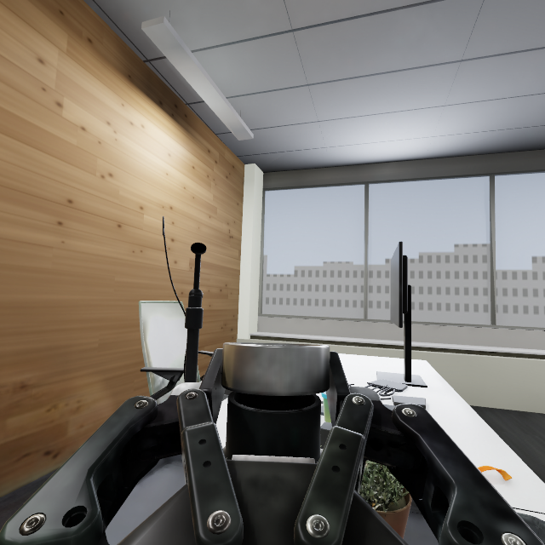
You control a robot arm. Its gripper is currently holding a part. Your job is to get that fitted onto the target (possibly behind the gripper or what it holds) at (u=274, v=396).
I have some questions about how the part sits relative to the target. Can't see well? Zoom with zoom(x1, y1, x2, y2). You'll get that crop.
zoom(180, 290, 340, 450)
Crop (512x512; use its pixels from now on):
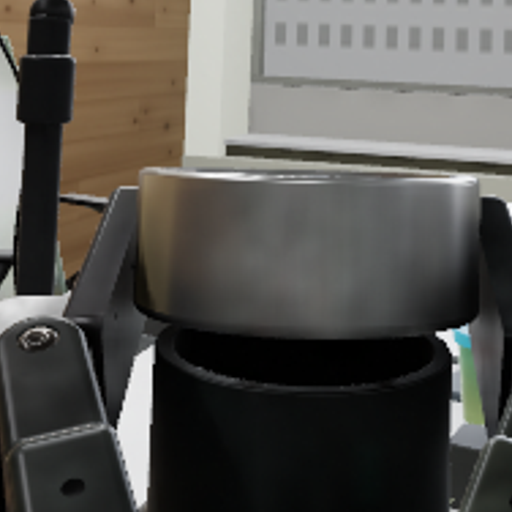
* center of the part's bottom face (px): (306, 310)
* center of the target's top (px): (303, 342)
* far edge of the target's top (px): (304, 304)
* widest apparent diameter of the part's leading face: 347 px
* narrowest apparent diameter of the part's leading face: 53 px
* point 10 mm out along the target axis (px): (305, 279)
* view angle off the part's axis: 82°
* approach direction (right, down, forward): [-0.03, 1.00, -0.09]
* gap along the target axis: 5.2 mm
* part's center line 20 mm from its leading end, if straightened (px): (310, 185)
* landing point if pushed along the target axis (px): (305, 343)
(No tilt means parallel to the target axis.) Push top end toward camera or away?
toward
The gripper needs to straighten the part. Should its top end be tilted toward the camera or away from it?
toward
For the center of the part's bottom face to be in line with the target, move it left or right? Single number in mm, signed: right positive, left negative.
-0.4
